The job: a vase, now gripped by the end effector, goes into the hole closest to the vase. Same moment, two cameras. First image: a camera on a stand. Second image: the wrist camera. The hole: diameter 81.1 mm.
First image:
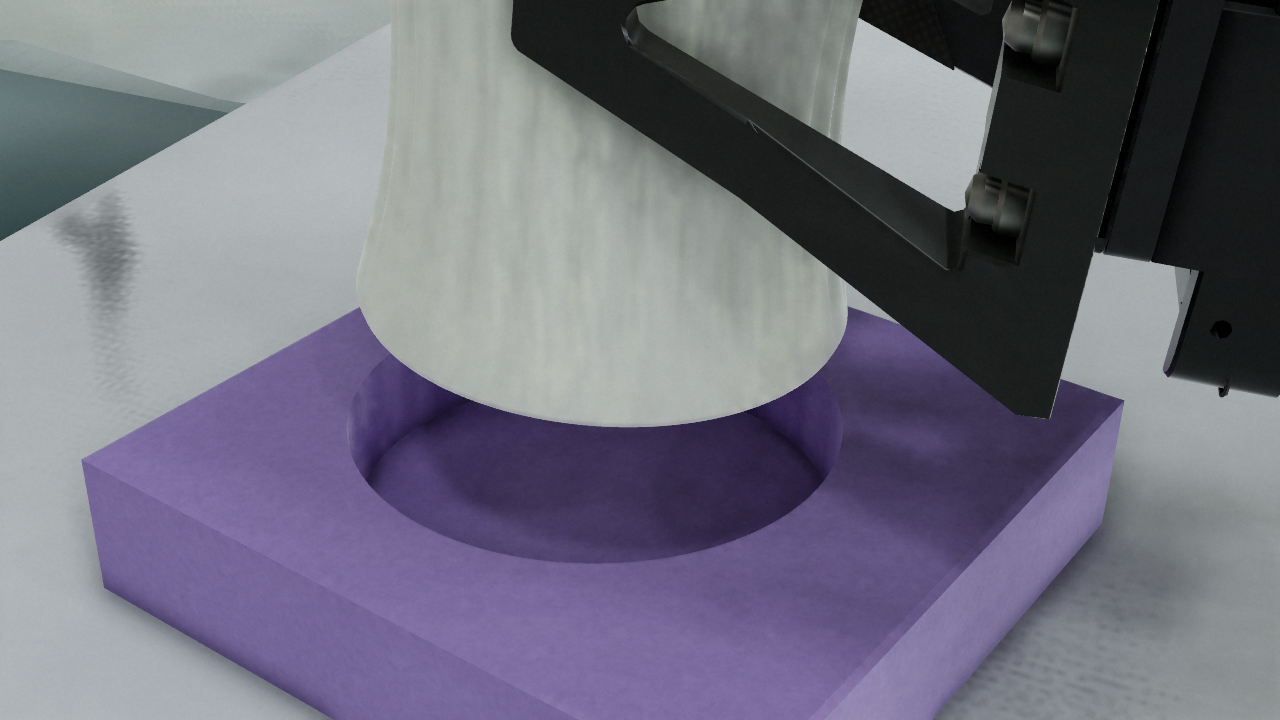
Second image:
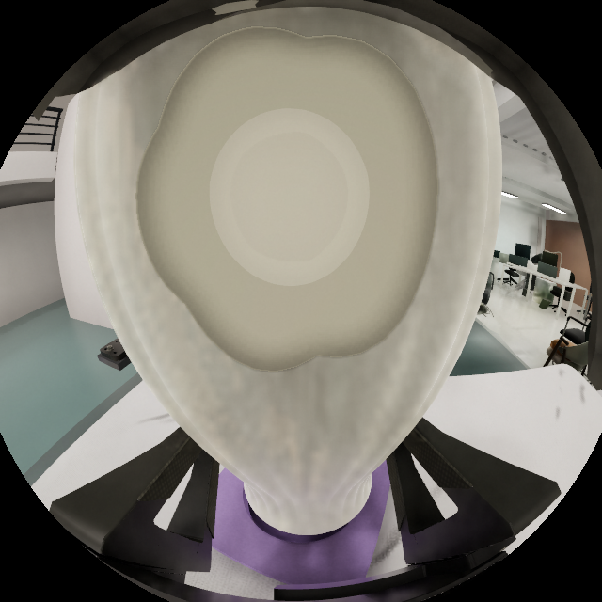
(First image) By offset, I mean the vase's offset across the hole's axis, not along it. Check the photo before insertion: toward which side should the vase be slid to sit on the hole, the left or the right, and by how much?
The left, 1.1 mm
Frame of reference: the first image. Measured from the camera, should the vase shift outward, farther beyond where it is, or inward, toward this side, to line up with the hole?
Inward
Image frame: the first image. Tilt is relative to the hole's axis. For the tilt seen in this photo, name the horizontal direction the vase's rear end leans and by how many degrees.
Right, 4°
